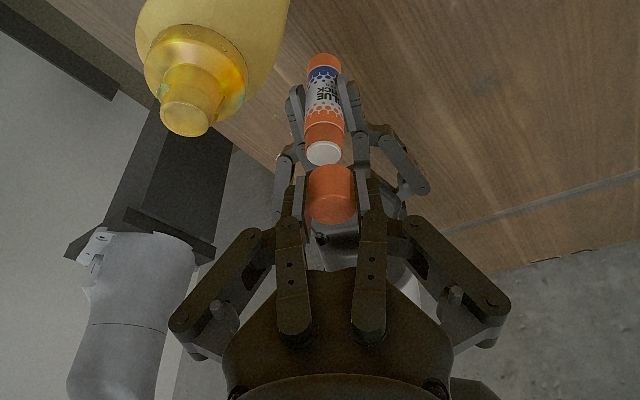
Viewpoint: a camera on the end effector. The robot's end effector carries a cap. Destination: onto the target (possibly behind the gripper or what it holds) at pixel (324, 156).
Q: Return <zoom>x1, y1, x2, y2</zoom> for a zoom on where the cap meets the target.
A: <zoom>290, 100, 420, 230</zoom>
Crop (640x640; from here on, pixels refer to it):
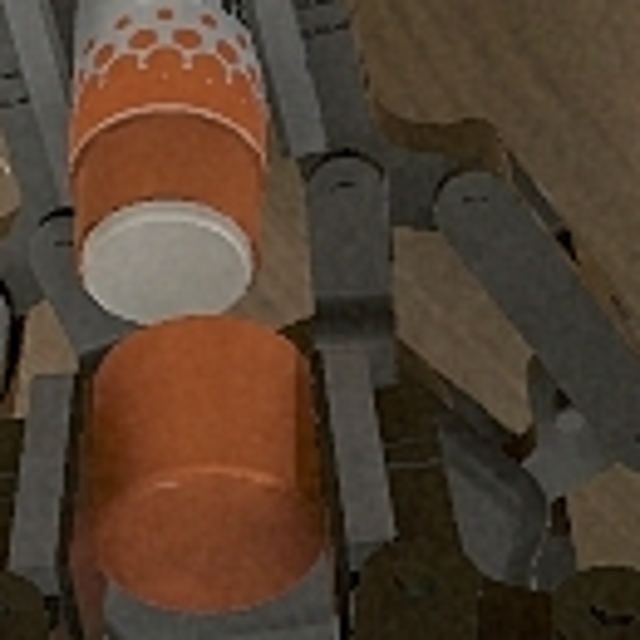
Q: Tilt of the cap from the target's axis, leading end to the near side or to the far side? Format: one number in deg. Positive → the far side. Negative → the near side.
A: 4
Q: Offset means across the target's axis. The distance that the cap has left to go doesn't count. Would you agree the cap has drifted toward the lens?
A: Yes
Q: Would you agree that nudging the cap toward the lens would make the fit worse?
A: Yes
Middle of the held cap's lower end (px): [203, 391]
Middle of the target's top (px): [168, 275]
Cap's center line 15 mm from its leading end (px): [206, 485]
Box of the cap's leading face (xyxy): [92, 313, 313, 462]
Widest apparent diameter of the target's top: 170 px
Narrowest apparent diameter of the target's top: 115 px
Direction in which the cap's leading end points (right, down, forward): [0.00, -0.78, 0.63]
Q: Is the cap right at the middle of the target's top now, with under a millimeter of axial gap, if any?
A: No
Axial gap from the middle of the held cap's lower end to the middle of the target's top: 0.0214 m
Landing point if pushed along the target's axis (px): [200, 264]
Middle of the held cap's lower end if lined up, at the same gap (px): [169, 403]
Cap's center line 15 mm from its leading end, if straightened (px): [205, 490]
